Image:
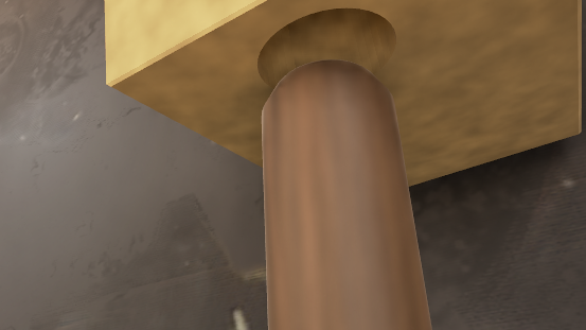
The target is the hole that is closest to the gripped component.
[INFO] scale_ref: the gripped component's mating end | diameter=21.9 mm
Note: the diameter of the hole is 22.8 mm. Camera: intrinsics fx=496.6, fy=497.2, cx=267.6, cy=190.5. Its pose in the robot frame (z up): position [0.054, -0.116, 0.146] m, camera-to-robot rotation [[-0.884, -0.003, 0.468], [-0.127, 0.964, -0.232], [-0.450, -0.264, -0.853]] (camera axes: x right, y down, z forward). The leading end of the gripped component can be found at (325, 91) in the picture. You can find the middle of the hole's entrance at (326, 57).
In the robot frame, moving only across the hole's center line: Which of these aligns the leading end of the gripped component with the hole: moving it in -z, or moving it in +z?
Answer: +z
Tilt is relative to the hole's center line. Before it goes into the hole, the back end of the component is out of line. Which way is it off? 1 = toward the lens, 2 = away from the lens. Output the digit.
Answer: 1
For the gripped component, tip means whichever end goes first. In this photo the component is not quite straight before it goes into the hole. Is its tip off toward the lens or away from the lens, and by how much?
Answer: Away from the lens, 7.4°
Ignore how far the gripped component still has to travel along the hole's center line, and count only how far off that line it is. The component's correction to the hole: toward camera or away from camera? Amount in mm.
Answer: Toward camera, 4.8 mm.
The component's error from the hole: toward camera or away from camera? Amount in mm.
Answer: Away from camera, 4.8 mm.
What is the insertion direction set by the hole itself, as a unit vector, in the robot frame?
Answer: [0.29, -0.96, 0.00]
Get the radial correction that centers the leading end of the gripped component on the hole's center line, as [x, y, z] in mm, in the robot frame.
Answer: [-2.4, -0.7, 4.3]
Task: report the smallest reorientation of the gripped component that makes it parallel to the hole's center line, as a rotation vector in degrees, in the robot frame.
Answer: [-8, -2, 3]
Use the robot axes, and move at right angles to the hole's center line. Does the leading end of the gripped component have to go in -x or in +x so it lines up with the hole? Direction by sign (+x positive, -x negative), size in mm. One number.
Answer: -2.4
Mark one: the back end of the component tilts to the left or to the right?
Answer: left
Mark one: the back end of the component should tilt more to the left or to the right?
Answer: right
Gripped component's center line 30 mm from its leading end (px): (340, 258)
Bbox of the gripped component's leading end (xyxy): [271, 53, 379, 123]
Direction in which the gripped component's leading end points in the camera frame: [-0.02, -0.89, 0.46]
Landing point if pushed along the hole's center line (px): (321, 75)
